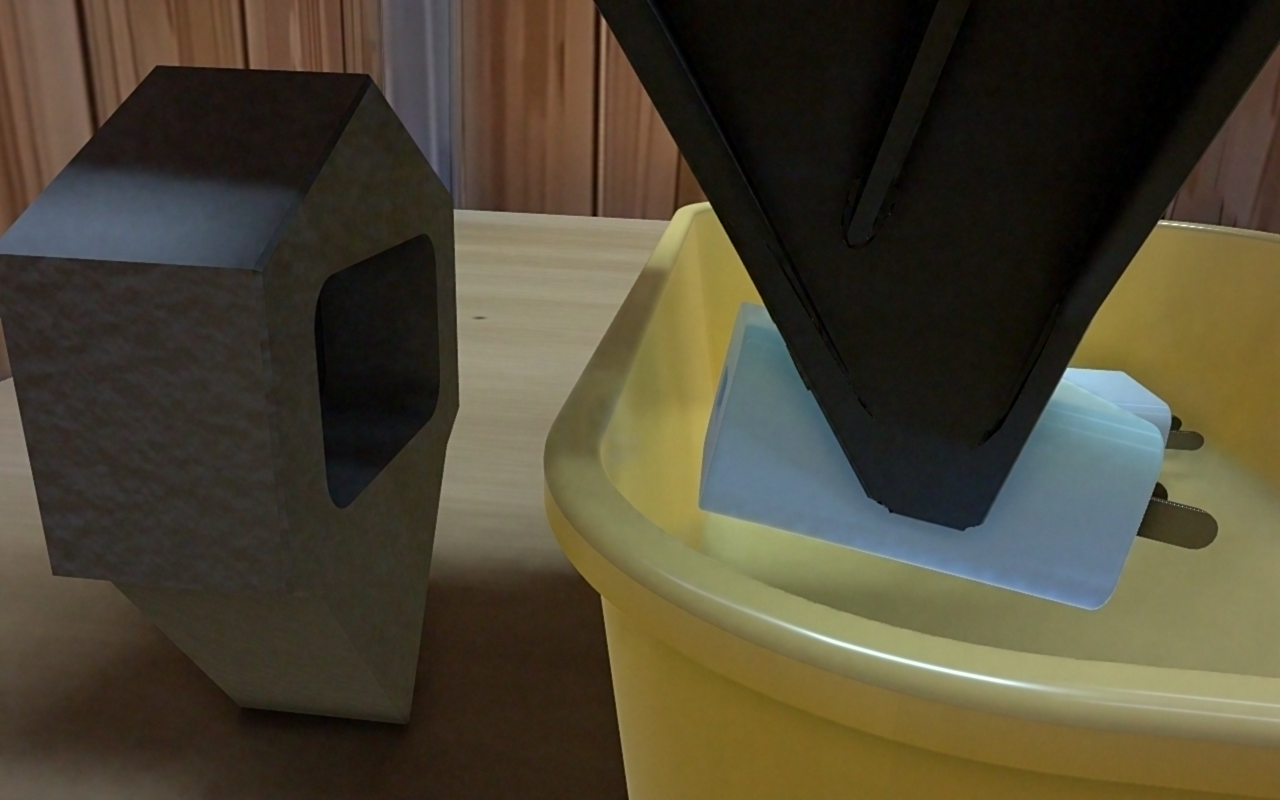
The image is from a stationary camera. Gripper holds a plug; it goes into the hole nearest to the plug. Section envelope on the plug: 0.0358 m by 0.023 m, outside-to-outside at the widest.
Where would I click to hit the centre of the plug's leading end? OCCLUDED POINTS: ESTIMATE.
[721, 394]

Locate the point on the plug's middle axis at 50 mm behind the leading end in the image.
[1095, 488]

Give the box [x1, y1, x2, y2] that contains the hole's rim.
[310, 227, 441, 525]

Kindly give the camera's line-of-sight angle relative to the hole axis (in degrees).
69 degrees

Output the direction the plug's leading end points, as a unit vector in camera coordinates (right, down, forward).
[-0.97, -0.24, 0.04]

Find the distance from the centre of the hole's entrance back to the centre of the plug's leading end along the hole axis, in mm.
44.7 mm

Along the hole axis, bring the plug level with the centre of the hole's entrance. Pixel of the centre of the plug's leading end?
[392, 371]

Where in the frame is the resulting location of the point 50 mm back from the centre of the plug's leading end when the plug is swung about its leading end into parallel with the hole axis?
[1114, 422]

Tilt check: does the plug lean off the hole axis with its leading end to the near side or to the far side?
near side

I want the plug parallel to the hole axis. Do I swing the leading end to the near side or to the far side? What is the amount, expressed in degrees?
far side, 2 degrees

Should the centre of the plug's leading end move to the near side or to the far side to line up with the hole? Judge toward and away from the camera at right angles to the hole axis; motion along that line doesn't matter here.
near side

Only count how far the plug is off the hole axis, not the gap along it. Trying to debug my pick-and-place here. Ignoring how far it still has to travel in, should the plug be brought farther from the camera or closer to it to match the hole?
Closer

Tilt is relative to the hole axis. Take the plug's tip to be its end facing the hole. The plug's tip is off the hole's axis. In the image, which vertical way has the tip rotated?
Up

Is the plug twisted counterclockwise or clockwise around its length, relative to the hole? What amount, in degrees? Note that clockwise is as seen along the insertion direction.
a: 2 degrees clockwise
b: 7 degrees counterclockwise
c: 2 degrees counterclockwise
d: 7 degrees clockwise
d

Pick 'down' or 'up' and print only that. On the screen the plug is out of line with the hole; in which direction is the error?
down

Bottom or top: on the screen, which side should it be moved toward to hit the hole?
top

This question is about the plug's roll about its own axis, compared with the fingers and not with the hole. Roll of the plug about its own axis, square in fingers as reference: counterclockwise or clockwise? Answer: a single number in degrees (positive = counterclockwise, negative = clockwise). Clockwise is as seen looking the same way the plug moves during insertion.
-10

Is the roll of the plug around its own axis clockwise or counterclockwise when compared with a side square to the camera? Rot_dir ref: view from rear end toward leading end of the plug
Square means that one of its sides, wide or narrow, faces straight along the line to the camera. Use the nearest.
counterclockwise
